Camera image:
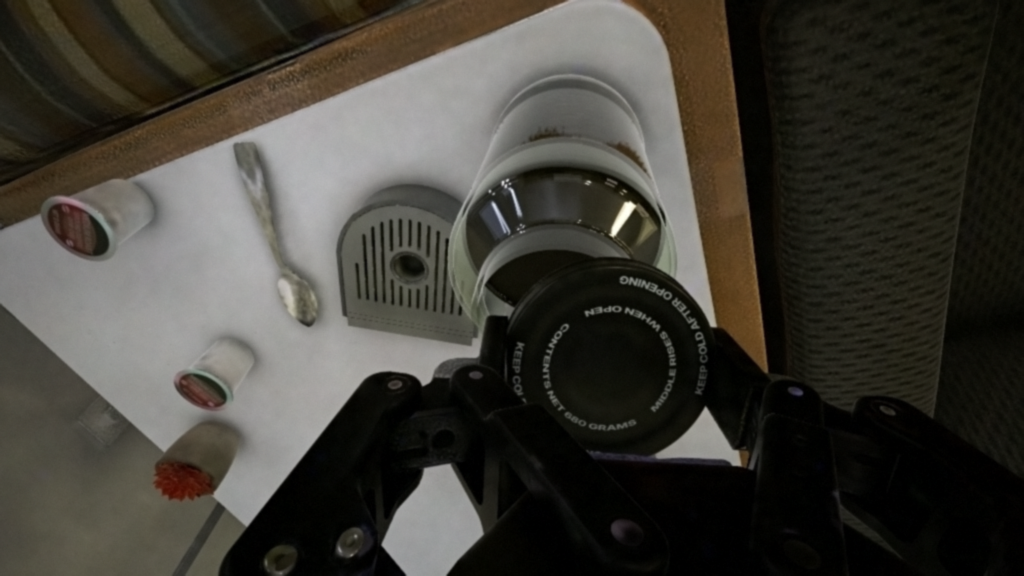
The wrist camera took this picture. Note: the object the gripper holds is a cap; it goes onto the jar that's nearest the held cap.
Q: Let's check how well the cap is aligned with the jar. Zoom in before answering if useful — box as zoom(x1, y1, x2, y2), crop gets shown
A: zoom(360, 130, 770, 540)
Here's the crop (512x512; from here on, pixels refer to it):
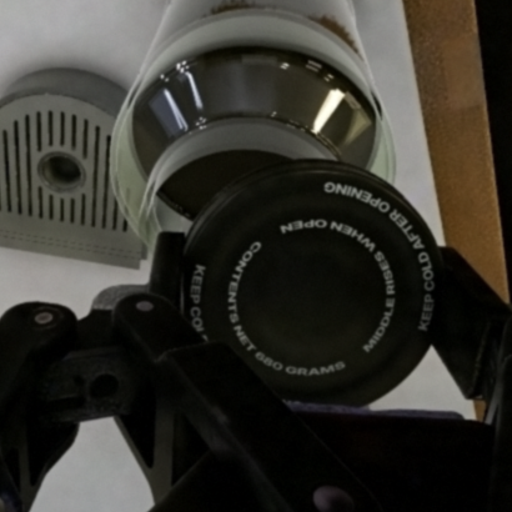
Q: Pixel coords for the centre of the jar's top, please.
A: [245, 237]
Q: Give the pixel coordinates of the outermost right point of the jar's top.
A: [358, 237]
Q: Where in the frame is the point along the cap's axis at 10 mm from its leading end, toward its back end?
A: [311, 301]
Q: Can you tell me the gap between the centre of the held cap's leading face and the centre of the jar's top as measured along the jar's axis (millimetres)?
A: 13.8
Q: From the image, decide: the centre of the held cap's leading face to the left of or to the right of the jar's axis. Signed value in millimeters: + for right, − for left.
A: 15.6
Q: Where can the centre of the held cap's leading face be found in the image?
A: [304, 286]
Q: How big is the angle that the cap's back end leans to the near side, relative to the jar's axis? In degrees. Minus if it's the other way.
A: 21
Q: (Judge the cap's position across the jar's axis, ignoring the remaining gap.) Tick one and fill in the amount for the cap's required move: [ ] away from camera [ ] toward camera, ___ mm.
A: Toward camera, 5.2 mm
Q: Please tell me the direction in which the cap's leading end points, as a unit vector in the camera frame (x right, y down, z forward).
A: [0.00, -0.23, 0.97]
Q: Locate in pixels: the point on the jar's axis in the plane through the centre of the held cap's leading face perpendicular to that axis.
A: [243, 270]
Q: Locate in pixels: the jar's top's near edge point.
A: [242, 141]
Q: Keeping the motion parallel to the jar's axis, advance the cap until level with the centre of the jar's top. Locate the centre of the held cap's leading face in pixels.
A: [302, 252]
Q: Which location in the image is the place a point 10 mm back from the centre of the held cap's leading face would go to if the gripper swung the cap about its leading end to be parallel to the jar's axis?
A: [306, 313]
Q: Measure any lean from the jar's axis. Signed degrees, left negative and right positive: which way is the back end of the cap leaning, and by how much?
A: +7°
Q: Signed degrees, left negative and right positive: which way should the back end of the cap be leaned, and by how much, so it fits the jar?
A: -7°
